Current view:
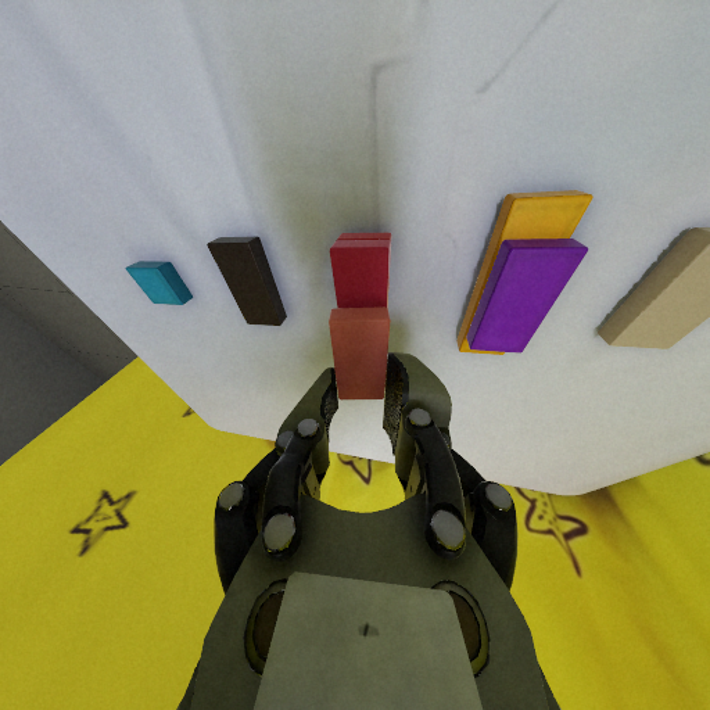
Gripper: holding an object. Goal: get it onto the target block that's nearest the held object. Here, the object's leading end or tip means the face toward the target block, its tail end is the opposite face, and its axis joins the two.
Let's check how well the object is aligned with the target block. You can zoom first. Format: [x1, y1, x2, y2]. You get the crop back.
[240, 180, 490, 430]
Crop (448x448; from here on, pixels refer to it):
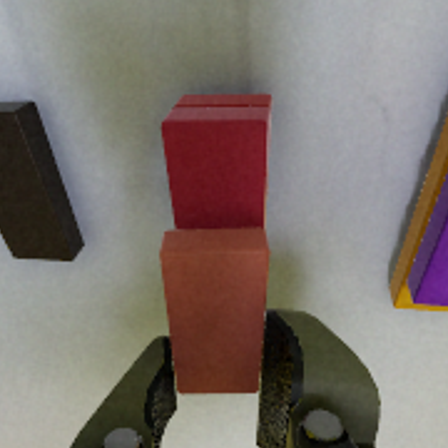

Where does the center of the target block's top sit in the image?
(217, 221)

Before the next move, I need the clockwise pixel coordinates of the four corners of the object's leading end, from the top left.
(162, 228), (265, 225), (255, 368), (179, 369)

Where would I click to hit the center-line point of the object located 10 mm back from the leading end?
(216, 328)

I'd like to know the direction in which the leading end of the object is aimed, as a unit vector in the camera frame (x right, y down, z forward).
[0.01, -0.64, 0.77]

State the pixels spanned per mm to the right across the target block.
3.2

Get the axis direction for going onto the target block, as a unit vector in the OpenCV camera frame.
[0.18, -0.69, 0.70]

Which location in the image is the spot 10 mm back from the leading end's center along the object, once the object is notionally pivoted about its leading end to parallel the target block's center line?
(210, 330)

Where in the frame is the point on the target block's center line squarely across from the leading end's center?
(209, 247)

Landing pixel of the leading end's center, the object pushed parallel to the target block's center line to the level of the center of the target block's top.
(222, 280)

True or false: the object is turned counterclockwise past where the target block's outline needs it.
False

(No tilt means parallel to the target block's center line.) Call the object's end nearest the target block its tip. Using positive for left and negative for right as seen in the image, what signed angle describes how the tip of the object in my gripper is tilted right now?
9°

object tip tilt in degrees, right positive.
-9

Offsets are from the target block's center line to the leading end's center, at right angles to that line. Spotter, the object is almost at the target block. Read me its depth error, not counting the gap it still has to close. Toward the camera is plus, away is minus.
-23.3 mm

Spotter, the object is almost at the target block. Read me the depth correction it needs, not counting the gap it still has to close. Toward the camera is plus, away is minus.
+23.3 mm

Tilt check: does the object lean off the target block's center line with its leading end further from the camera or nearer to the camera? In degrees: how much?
Further, 7°

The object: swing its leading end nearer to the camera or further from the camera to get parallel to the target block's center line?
Nearer
